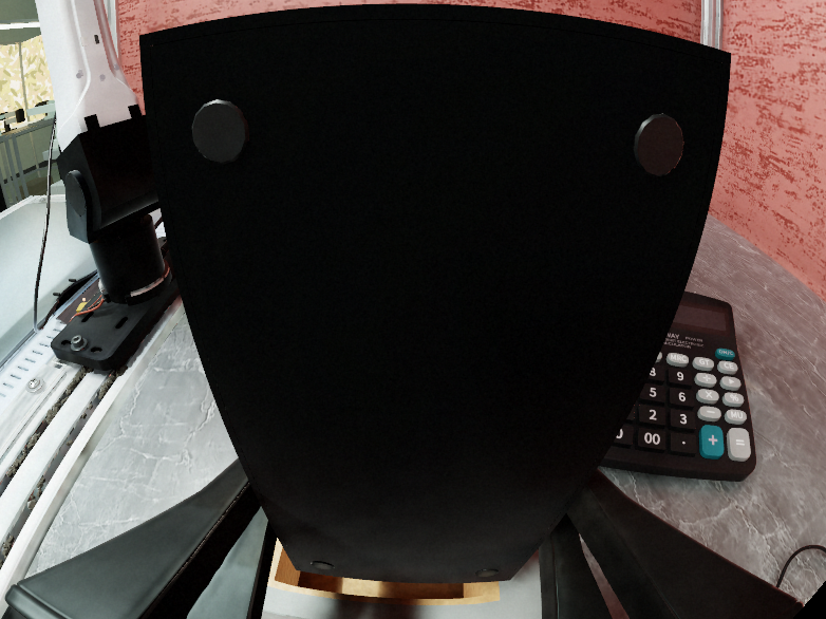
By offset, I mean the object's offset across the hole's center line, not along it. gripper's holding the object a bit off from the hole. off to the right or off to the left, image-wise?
to the right
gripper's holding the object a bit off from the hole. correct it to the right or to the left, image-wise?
to the left
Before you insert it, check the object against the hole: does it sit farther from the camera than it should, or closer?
Farther
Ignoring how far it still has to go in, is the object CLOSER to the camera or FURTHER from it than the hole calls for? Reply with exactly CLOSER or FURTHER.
FURTHER
